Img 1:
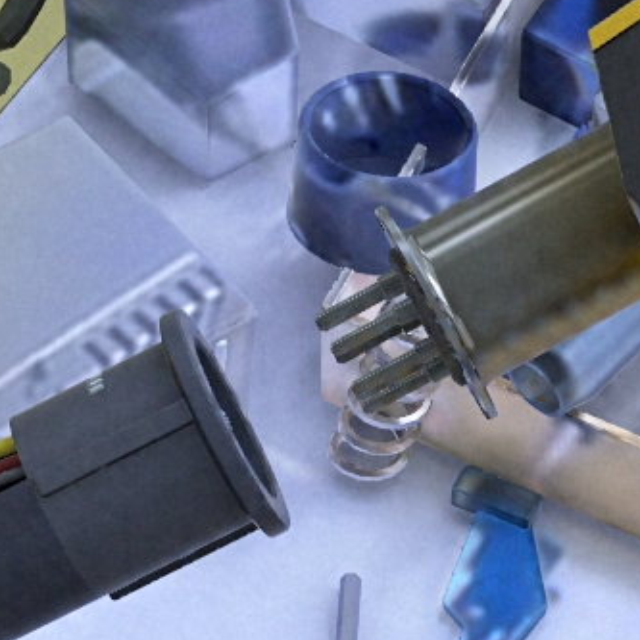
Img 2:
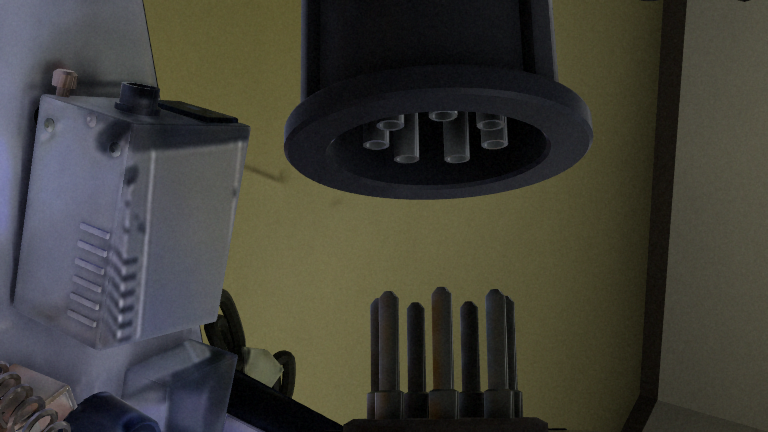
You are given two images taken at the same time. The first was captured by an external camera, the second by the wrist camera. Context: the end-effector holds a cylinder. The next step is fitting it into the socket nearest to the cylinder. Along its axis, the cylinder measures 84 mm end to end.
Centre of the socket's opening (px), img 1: (234, 417)
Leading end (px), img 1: (339, 365)
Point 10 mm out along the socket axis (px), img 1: (308, 380)
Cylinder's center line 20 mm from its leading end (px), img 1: (485, 285)
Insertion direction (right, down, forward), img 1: [-0.89, 0.45, 0.09]
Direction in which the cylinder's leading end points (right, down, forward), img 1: [-0.88, 0.48, 0.02]
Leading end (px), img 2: (441, 295)
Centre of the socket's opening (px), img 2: (437, 154)
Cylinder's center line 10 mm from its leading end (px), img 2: (444, 404)
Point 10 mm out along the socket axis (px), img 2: (440, 253)
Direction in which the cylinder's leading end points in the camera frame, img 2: [-0.01, -0.98, 0.20]
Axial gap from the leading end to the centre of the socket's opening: 14 mm
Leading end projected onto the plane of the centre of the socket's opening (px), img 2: (437, 154)
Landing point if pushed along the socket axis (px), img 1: (234, 417)
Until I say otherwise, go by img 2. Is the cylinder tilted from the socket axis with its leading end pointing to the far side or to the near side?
Near side
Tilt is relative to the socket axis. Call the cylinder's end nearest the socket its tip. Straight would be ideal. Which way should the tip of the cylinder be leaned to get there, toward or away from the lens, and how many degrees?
Away from the lens, 4.5°
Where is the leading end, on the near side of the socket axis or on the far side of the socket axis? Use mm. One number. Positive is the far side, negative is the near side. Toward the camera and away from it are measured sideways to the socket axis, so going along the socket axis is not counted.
0
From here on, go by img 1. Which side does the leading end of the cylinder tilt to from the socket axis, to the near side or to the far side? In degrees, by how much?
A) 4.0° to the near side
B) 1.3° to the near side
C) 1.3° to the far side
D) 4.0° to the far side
A
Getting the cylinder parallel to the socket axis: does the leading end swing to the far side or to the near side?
Far side
